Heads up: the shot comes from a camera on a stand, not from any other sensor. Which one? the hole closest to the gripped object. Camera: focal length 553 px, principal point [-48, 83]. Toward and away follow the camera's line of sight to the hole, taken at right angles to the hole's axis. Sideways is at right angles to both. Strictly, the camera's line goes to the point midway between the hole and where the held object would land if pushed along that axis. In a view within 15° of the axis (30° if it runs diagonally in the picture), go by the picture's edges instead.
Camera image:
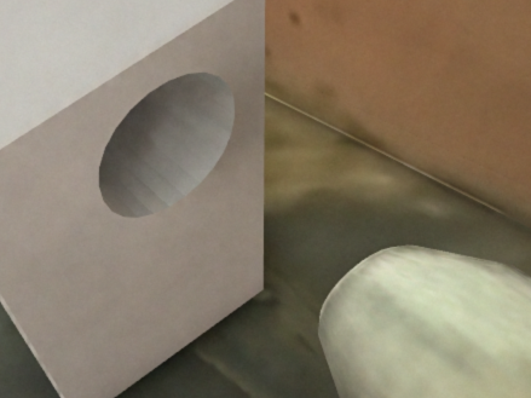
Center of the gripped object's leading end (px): [357, 288]
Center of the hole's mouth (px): [169, 149]
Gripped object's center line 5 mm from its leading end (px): [412, 333]
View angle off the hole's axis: 58.8°
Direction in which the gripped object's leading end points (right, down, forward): [-0.39, -0.50, 0.77]
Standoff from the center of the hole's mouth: 26 mm
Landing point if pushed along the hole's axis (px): [163, 135]

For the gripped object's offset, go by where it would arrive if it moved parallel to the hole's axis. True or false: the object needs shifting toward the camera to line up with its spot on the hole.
False

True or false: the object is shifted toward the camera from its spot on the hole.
True
